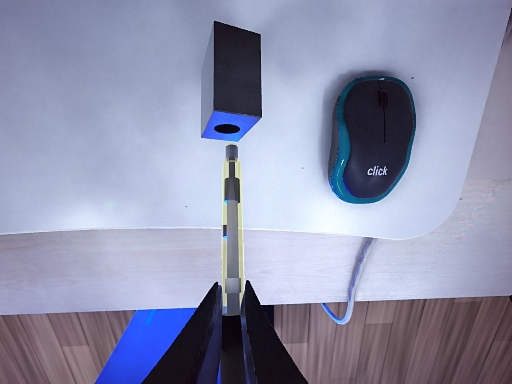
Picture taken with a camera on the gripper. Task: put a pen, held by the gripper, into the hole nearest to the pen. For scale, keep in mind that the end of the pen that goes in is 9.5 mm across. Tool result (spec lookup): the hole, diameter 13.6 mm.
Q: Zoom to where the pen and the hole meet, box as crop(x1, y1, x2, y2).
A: crop(200, 100, 320, 220)
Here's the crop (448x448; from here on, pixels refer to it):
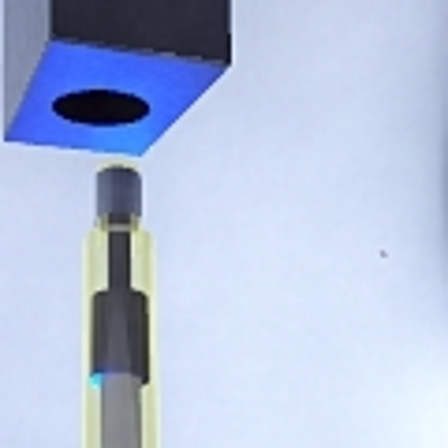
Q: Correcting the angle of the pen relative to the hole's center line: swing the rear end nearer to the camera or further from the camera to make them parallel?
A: Further
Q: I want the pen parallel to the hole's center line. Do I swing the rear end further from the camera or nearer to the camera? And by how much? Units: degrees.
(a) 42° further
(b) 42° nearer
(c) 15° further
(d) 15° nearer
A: c
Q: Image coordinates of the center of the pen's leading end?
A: (118, 169)
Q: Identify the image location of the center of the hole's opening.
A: (101, 108)
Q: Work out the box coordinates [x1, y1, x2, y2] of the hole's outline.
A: [51, 89, 150, 126]
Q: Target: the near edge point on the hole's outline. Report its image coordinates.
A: (100, 89)
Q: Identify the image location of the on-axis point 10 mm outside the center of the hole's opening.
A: (101, 179)
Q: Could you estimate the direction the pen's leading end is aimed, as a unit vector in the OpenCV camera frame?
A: [-0.05, -0.93, 0.36]
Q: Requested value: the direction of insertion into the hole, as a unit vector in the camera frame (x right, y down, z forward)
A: [-0.01, -0.99, 0.10]
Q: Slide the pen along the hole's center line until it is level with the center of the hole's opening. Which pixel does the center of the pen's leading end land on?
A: (118, 111)
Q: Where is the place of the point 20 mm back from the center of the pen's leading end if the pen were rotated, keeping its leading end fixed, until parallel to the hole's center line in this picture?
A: (118, 312)
